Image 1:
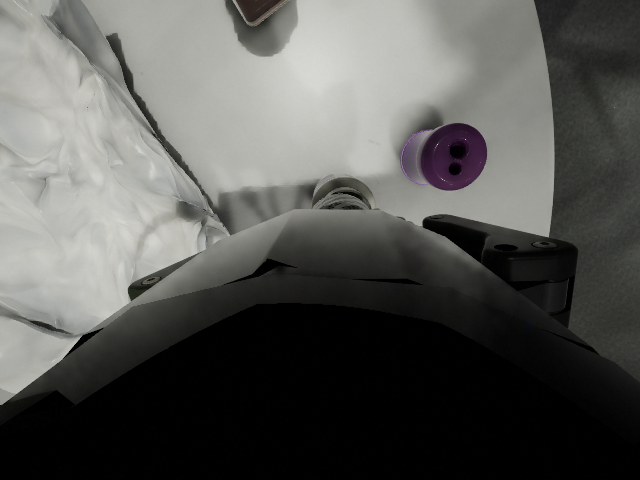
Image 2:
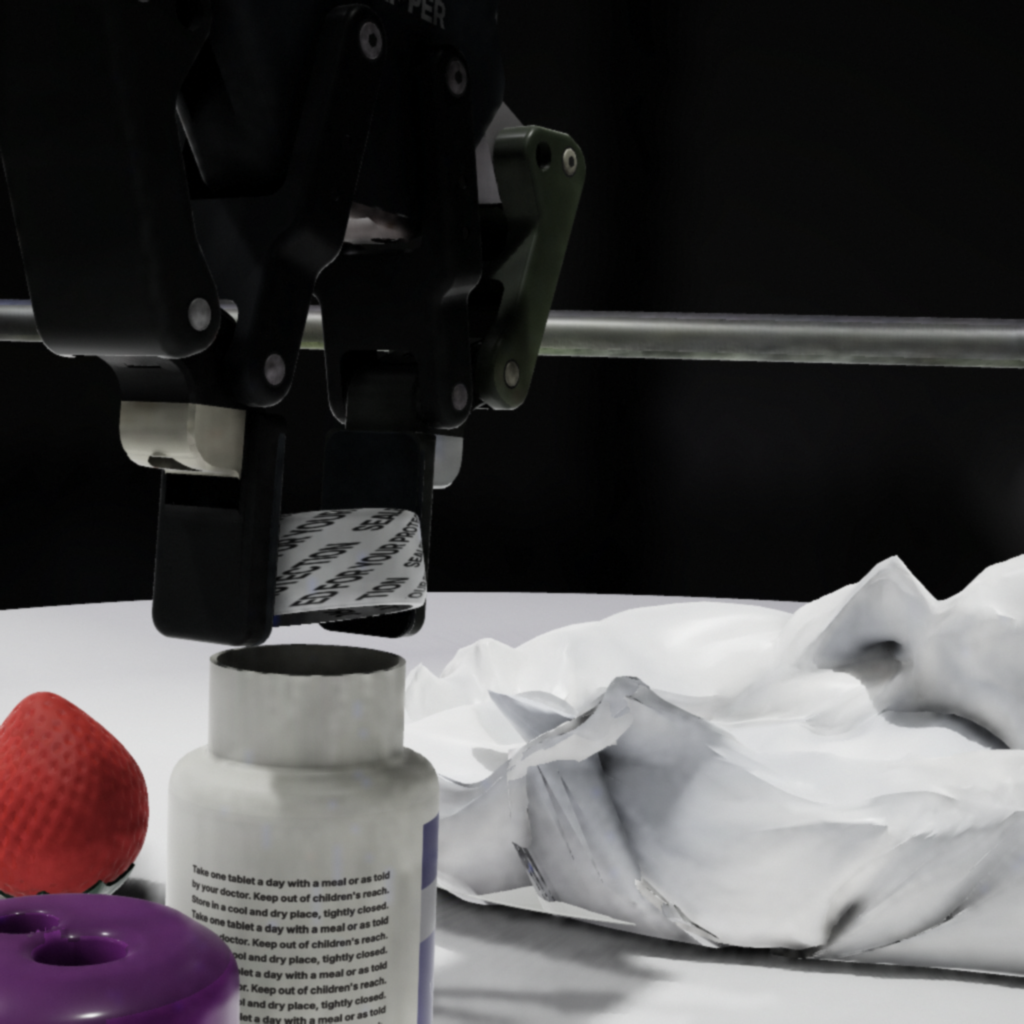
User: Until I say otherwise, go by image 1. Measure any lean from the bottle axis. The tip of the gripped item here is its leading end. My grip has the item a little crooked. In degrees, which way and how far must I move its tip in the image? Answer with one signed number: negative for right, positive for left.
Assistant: 3°
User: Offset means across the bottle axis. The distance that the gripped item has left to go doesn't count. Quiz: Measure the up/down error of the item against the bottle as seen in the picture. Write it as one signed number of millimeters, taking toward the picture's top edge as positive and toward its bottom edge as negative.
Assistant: -3 mm
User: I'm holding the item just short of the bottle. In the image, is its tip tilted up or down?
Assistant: Up
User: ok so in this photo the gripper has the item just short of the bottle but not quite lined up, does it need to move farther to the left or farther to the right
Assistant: farther to the right
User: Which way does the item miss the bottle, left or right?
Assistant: left
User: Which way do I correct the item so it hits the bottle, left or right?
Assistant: right
